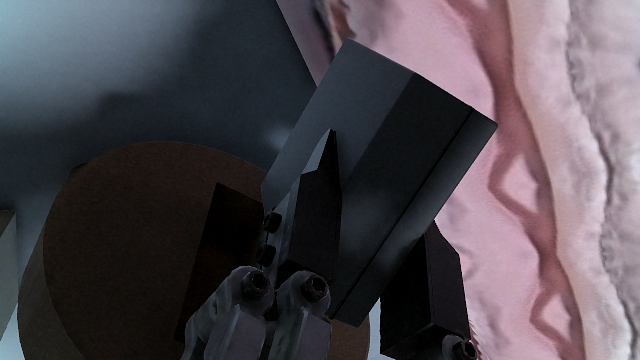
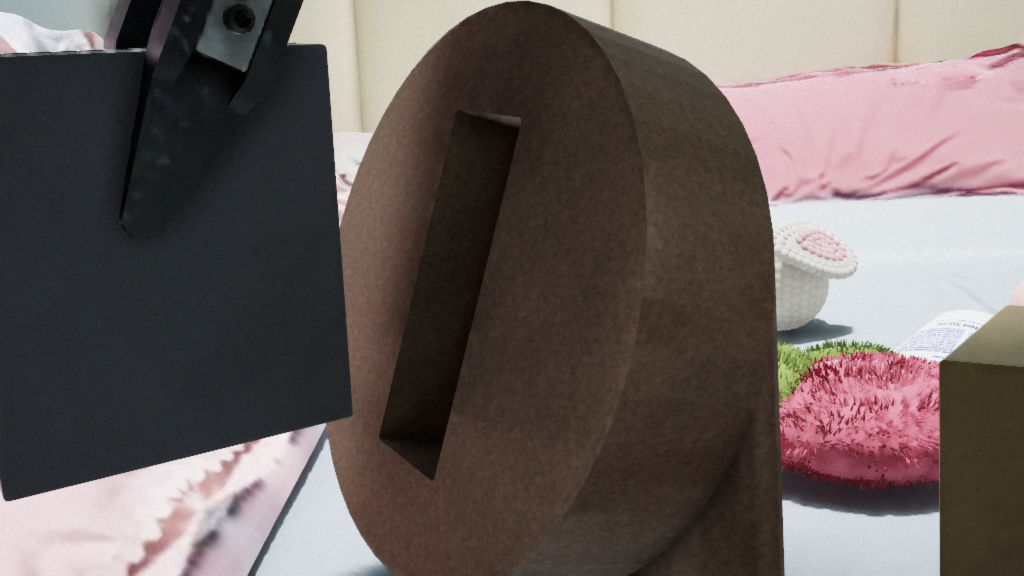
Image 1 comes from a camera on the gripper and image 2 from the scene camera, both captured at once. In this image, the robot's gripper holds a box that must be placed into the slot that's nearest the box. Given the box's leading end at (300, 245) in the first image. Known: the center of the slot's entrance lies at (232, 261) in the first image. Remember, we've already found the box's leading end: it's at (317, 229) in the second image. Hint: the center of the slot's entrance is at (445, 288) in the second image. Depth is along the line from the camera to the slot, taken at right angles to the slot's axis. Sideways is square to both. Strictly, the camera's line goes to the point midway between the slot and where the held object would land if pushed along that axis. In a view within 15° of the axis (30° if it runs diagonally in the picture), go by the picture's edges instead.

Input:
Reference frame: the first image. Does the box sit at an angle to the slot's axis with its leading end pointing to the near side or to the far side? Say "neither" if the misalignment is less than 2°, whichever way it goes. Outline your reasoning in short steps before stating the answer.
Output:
If it were straight, the box would be seen about 52° from end-on
It's seen about 68° from end-on
Its tail end leans 68 - 52 = 16° to the far side, so its leading end points to the near side
So: near side

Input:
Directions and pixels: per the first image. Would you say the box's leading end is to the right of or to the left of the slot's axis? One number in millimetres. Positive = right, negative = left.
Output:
15.3

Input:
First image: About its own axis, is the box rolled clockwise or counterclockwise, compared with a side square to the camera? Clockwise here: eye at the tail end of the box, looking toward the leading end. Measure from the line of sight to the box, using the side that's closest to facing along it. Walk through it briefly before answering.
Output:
Across its leading end, its midline runs from (265, 229) to (333, 260)
Square to the camera, that would run from (266, 224) to (333, 266)
So it's rolled about 21° counterclockwise
So: counterclockwise

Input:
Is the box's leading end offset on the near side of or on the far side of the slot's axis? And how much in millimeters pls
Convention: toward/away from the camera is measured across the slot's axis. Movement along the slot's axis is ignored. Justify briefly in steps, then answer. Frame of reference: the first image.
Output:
The first image: leading end at (300, 245), slot at (232, 261)
The second image: leading end at (317, 229), slot at (445, 288)
Let g be the gap along the axis, d the offset away from the first image's camera, and s the offset to the right in the first image
s ≈ 15.3 mm
In the first image it looks 18.7 mm out along the axis: 0.72 g + 0.7 d - 0.04 s = 18.7
In the second image it looks -8.2 mm across the axis (down is positive): 0.86 d - 0.5 s = -8.2
Solving: g = 27.4 mm, d = -0.6 mm
So: near side, 0.6 mm

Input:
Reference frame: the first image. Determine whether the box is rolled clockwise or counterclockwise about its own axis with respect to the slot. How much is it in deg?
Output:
0°

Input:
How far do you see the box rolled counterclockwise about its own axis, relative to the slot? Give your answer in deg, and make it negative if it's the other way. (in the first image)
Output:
0

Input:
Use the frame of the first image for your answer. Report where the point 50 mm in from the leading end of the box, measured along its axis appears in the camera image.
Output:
(375, 125)

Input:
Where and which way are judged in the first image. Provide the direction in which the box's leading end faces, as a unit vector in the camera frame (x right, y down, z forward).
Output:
[-0.51, 0.83, 0.24]

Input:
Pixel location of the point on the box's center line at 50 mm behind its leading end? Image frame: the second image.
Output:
(76, 262)

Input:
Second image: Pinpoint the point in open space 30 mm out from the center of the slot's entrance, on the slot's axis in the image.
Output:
(323, 267)

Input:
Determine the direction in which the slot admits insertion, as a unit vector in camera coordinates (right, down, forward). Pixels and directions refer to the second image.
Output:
[0.82, 0.15, 0.56]

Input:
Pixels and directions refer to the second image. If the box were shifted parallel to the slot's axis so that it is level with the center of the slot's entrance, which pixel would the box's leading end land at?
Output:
(424, 250)

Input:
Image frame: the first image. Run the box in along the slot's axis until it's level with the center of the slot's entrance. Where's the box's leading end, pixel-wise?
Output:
(262, 288)

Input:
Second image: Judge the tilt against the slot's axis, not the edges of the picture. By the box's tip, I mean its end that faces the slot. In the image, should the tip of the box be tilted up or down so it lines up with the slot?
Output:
down
